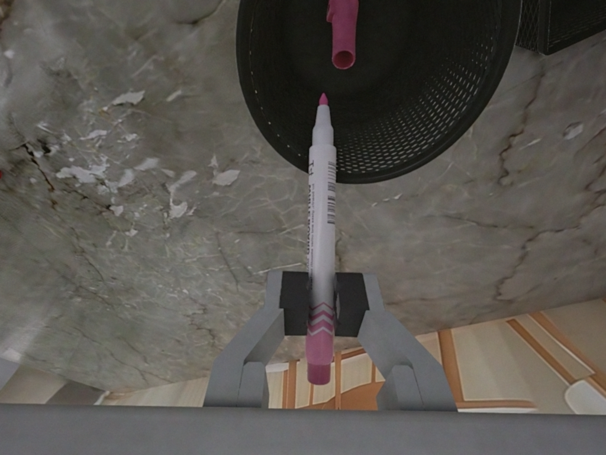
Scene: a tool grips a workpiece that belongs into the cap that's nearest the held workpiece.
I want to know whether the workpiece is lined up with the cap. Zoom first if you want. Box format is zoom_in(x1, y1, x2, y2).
zoom_in(220, 0, 410, 190)
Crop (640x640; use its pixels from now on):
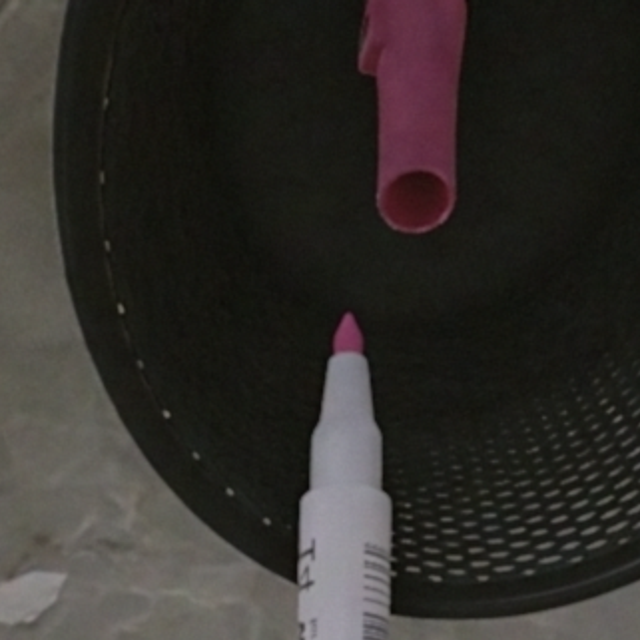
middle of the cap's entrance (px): (416, 200)
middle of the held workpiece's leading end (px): (348, 315)
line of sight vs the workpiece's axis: 58°
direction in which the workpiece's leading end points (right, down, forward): [0.02, -0.99, 0.11]
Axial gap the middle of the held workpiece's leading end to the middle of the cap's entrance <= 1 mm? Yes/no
no
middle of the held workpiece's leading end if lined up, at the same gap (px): (413, 360)
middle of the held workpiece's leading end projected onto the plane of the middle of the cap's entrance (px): (355, 149)
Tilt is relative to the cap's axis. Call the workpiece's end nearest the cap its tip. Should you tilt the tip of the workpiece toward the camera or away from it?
away
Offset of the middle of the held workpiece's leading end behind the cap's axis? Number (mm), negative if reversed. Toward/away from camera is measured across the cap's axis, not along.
-7.9
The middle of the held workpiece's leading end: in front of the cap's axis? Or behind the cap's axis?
in front
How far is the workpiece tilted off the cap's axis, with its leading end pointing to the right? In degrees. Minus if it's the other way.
-1
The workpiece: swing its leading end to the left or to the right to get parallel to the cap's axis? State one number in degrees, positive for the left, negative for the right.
-1
